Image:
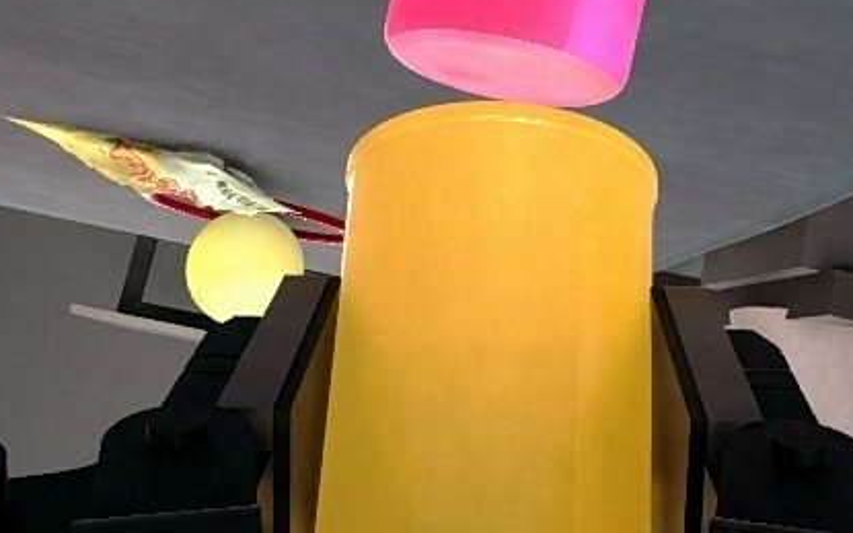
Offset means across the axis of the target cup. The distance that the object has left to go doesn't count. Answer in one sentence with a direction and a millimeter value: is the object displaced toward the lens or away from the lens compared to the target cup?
It is displaced 12 mm away from the lens.
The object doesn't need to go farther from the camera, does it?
No, it doesn't.
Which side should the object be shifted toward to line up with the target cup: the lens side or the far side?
the lens side
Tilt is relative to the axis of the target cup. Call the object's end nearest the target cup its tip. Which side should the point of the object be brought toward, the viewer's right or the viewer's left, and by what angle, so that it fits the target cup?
The viewer's right, 7°
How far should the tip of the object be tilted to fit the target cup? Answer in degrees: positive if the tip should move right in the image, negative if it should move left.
+7°
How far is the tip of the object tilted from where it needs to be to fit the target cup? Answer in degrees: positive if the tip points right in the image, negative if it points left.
-7°
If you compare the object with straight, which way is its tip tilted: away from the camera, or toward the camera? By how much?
Away from the camera, 18 degrees
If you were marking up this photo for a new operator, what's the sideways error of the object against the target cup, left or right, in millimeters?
Right, 2 mm
